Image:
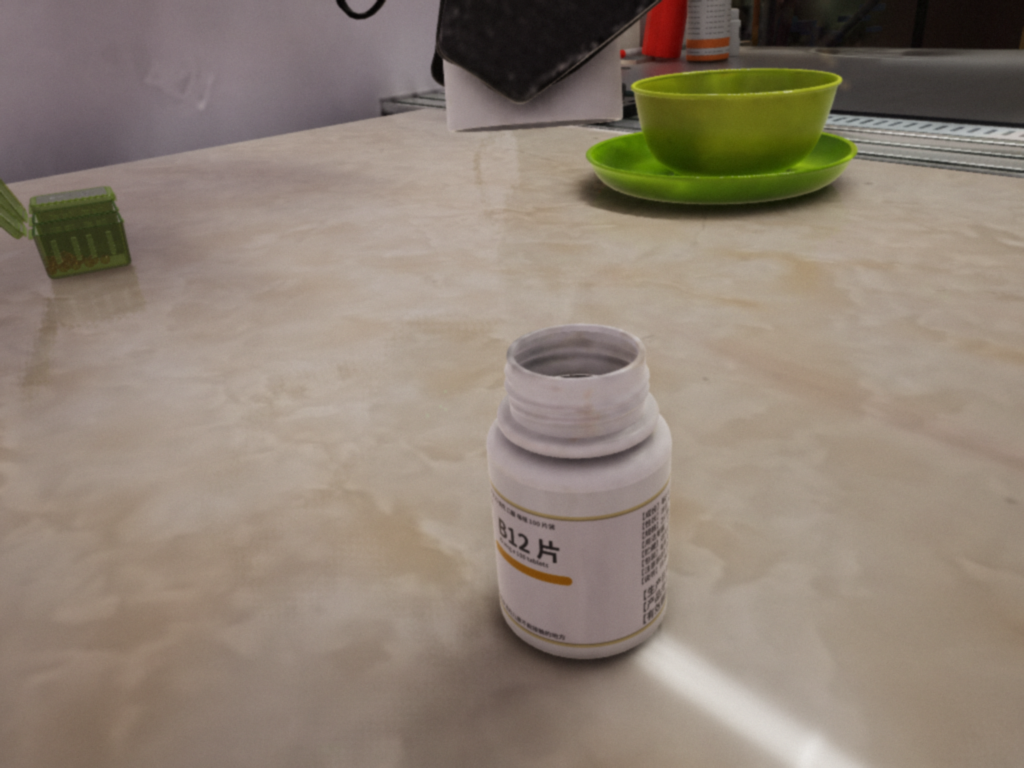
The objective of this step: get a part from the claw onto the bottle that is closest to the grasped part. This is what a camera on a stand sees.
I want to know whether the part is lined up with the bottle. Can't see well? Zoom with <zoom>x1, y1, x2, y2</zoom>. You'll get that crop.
<zoom>300, 0, 790, 490</zoom>
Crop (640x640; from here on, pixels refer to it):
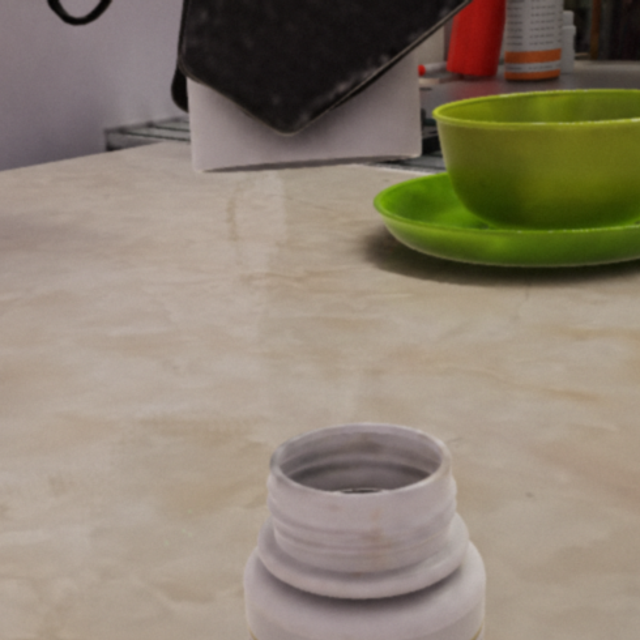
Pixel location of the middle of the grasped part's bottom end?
[307, 164]
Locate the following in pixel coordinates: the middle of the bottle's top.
[359, 456]
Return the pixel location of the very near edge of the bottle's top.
[363, 497]
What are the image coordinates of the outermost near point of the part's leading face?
[304, 159]
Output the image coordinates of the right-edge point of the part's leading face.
[421, 155]
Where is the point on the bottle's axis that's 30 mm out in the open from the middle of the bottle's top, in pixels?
[353, 231]
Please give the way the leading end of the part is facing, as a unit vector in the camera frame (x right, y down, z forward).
[0.07, 0.96, 0.27]
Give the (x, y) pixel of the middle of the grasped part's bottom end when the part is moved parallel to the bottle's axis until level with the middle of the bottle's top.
[319, 434]
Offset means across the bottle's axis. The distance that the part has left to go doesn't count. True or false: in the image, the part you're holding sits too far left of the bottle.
True
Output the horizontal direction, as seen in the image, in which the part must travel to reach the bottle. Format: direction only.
right
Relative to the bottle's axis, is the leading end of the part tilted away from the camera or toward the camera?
toward
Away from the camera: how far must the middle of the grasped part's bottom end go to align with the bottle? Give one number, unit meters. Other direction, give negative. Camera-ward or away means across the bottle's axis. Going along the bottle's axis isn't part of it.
-0.008
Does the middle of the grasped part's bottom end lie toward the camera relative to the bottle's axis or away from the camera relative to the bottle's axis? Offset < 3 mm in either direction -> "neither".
away
